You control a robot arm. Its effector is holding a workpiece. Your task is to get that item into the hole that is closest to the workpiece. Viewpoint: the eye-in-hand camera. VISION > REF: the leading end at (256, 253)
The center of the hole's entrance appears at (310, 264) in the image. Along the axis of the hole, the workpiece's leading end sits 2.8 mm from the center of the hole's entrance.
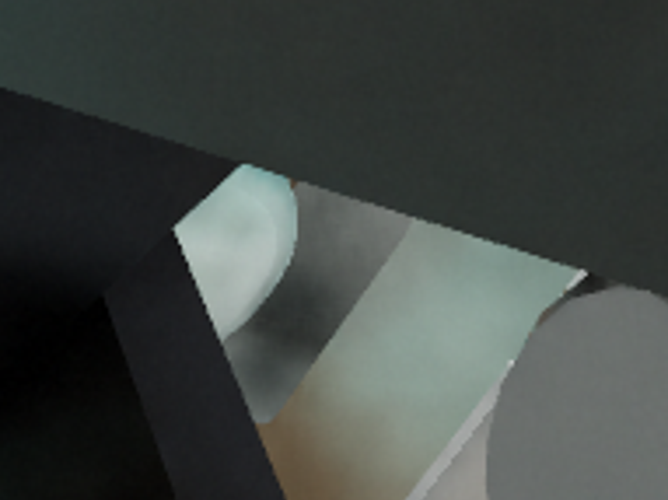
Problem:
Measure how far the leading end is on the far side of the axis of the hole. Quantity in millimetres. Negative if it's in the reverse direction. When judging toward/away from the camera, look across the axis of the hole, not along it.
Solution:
2.2
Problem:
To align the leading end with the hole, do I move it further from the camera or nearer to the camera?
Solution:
nearer
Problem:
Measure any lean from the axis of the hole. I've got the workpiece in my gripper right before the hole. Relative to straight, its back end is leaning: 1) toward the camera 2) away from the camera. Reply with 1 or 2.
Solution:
1
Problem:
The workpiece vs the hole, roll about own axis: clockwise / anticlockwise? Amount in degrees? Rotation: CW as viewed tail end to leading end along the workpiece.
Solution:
4° anticlockwise
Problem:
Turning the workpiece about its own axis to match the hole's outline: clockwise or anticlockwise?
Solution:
clockwise
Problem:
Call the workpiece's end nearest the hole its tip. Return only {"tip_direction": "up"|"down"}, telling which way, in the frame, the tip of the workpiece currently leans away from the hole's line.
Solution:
{"tip_direction": "down"}
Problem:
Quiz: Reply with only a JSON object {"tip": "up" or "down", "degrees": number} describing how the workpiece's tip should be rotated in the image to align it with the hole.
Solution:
{"tip": "up", "degrees": 2}
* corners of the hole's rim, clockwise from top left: (360, 91), (426, 206), (258, 440), (207, 316)
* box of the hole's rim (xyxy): [207, 91, 426, 440]
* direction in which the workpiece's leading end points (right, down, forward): [0.84, 0.33, 0.43]
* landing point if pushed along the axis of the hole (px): (290, 262)
